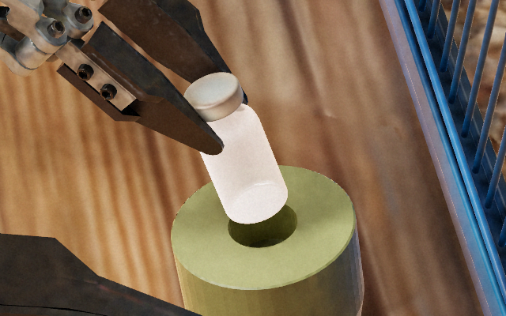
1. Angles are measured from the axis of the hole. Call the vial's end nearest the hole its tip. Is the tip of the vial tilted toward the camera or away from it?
toward

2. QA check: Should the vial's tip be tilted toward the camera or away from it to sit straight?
The tip should be tilted 3° away from the camera.

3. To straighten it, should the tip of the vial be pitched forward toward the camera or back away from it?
The tip should be pitched back away from the camera.

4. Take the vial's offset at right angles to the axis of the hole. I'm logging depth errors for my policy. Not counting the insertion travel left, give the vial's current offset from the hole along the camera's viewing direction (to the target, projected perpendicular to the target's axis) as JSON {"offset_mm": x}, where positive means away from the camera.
{"offset_mm": 4.5}

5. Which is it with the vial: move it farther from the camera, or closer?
Move it closer to the camera, 4.5 mm.

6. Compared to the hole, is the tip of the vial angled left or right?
Right.
